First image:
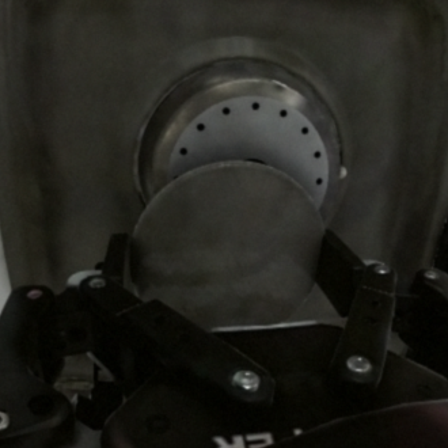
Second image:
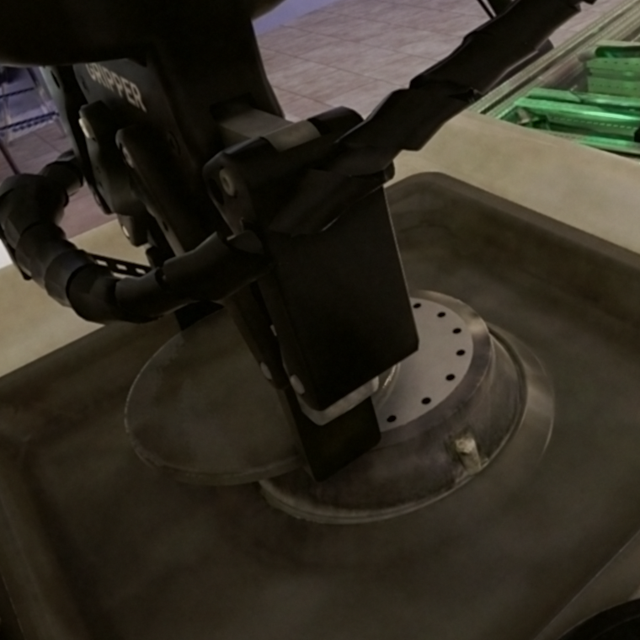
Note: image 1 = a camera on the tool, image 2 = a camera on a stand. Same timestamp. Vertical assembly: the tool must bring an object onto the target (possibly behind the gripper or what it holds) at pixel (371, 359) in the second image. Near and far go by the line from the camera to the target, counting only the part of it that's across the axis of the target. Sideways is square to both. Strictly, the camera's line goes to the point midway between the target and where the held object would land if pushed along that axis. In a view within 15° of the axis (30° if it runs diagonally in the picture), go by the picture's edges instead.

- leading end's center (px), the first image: [230, 258]
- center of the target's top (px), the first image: [251, 180]
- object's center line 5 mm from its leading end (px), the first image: [232, 264]
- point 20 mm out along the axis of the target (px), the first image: [263, 196]
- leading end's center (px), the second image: [269, 378]
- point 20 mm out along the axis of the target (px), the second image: [357, 311]
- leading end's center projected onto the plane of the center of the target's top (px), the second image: [277, 399]
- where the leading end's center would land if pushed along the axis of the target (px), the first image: [226, 248]
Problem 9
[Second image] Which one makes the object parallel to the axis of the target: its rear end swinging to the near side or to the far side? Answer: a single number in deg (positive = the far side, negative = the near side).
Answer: 1
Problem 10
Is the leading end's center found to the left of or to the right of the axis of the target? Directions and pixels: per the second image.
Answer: left
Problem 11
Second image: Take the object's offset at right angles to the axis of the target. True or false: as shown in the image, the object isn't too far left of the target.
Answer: False
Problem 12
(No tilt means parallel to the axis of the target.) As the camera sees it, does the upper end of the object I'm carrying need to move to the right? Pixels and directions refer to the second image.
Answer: No
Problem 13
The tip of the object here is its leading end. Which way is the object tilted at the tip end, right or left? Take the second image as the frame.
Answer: Left
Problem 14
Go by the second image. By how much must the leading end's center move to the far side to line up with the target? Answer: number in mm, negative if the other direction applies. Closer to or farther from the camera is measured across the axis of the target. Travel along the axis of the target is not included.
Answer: 2.3
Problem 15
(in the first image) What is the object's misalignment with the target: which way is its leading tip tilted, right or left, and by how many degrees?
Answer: Left, 2 degrees
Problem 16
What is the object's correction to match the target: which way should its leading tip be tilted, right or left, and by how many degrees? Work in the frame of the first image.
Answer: Right, 2 degrees
